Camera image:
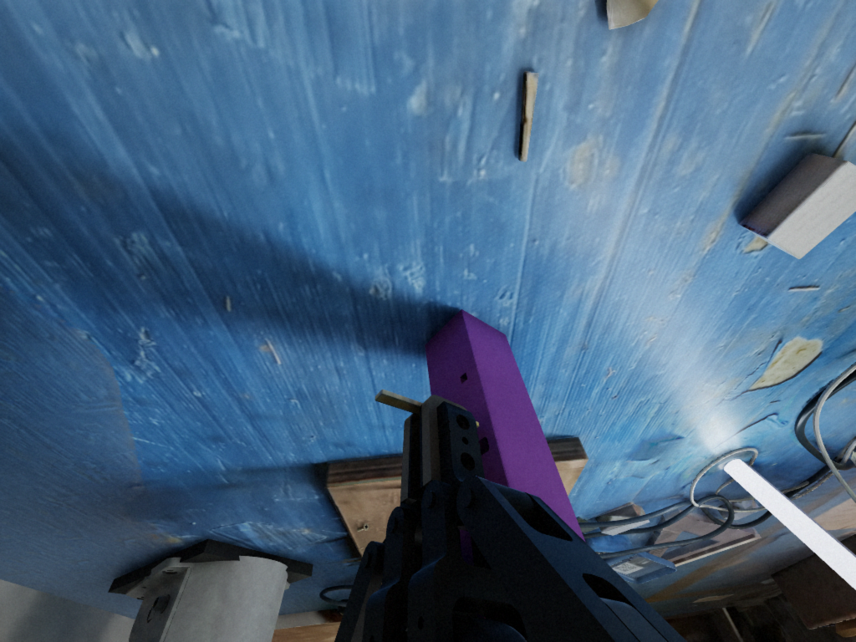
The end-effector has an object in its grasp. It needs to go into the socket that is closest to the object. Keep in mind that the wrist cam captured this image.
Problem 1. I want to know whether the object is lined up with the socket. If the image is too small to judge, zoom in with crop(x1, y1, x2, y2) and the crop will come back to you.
crop(430, 380, 530, 480)
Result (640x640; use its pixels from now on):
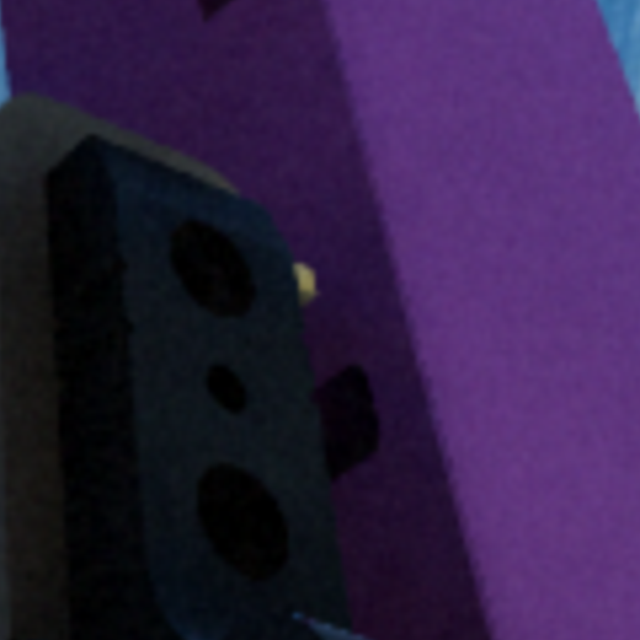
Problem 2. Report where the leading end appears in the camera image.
(295, 303)
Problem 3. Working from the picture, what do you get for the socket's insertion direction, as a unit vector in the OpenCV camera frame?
[0.78, 0.42, 0.46]
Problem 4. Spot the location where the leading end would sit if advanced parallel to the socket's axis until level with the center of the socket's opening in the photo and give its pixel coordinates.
(312, 309)
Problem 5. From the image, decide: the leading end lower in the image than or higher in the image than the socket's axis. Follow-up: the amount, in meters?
0.0083 m higher
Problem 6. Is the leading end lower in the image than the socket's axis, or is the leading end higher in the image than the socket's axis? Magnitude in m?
0.0083 m higher
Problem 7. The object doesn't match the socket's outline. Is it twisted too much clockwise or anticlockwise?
clockwise
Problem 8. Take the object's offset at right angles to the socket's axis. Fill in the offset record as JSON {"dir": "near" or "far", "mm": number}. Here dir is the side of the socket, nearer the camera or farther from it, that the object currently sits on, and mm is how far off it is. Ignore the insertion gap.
{"dir": "far", "mm": 4.3}
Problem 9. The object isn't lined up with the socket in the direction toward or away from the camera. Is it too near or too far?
Too far
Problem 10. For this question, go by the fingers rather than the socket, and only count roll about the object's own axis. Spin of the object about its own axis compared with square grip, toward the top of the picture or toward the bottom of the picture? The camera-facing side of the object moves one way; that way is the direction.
down
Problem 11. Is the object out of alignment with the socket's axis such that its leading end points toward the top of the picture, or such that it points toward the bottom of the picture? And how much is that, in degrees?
2° up
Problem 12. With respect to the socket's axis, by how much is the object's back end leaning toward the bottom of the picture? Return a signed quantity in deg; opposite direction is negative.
2
